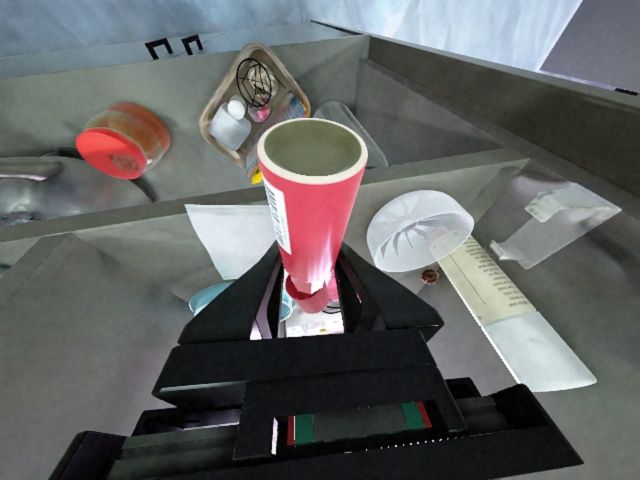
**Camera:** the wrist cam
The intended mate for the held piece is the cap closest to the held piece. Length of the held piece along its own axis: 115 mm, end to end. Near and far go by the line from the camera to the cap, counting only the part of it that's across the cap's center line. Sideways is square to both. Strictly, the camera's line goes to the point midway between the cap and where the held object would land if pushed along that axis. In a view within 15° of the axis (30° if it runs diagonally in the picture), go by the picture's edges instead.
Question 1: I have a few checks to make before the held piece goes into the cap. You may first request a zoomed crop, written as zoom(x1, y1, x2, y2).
zoom(210, 150, 380, 320)
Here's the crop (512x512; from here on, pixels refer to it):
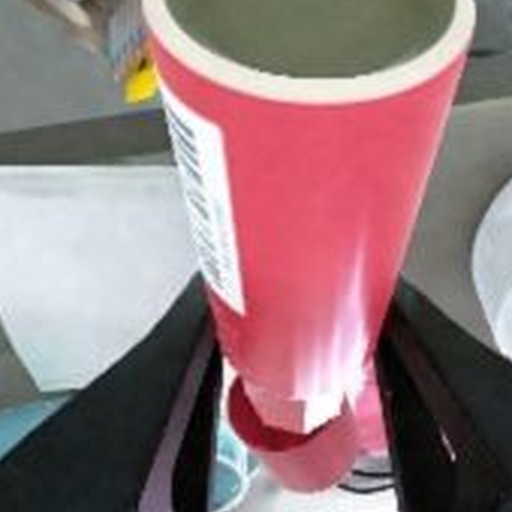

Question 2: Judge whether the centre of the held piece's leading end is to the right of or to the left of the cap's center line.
Right

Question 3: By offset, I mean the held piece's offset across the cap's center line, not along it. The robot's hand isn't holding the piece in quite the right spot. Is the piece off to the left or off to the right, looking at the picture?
It's off to the right.

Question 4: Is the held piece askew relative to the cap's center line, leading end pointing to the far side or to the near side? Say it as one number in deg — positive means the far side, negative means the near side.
14.1

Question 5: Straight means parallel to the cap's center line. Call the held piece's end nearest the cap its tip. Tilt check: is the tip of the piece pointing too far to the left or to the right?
left

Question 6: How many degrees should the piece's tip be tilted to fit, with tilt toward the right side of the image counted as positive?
10.2°

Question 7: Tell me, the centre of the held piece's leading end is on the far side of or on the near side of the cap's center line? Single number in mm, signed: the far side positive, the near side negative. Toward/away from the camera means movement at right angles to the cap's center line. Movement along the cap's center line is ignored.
-2.8

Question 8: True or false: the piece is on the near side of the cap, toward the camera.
True
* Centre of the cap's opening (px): [282, 393]
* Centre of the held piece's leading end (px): [296, 383]
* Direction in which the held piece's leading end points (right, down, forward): [-0.06, 0.54, 0.84]
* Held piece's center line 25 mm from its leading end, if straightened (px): [270, 334]
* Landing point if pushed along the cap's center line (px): [301, 392]
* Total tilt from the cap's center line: 17.4 degrees
